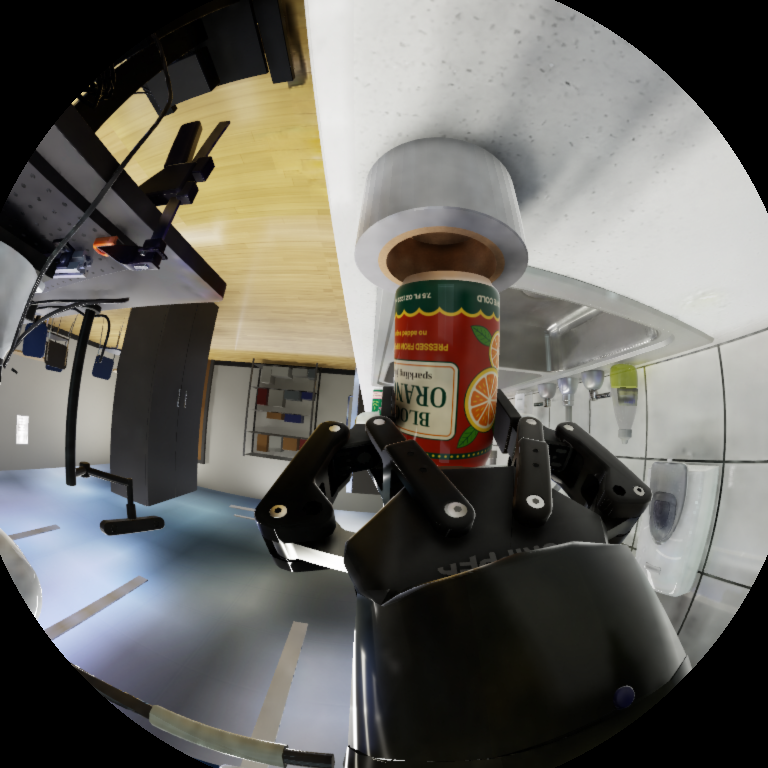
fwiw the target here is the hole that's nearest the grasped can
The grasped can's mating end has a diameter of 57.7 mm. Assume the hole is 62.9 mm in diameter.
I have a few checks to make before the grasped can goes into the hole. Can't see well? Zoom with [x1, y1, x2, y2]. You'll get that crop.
[290, 190, 690, 590]
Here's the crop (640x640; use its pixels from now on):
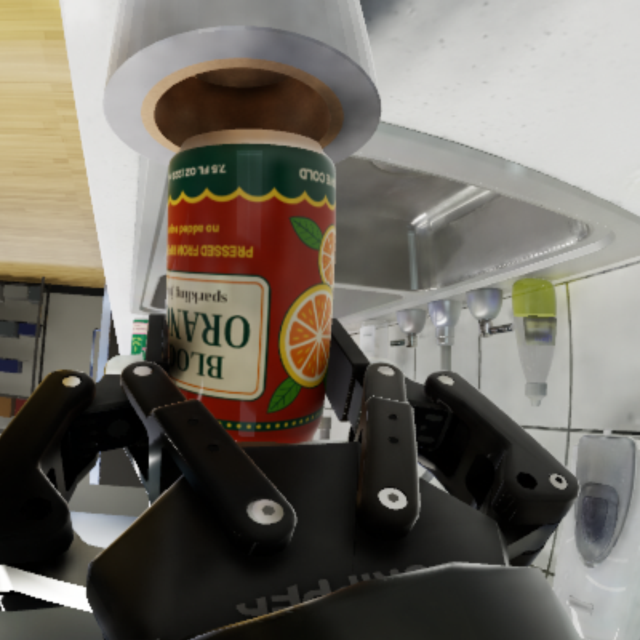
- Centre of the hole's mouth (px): (242, 122)
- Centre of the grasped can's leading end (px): (251, 145)
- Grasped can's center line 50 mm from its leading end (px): (249, 289)
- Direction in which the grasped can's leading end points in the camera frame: [0.02, -0.99, -0.12]
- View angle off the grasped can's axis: 77 deg
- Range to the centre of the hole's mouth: 17.0 cm
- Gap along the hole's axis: 10 mm
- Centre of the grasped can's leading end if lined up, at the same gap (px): (242, 146)
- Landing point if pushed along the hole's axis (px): (251, 122)
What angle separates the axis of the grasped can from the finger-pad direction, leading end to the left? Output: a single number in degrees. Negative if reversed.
0
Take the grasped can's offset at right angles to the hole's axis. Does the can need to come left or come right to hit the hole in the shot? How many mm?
Left, 3 mm
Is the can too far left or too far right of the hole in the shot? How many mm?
Right, 3 mm
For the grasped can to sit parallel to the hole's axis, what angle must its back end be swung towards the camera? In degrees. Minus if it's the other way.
+16
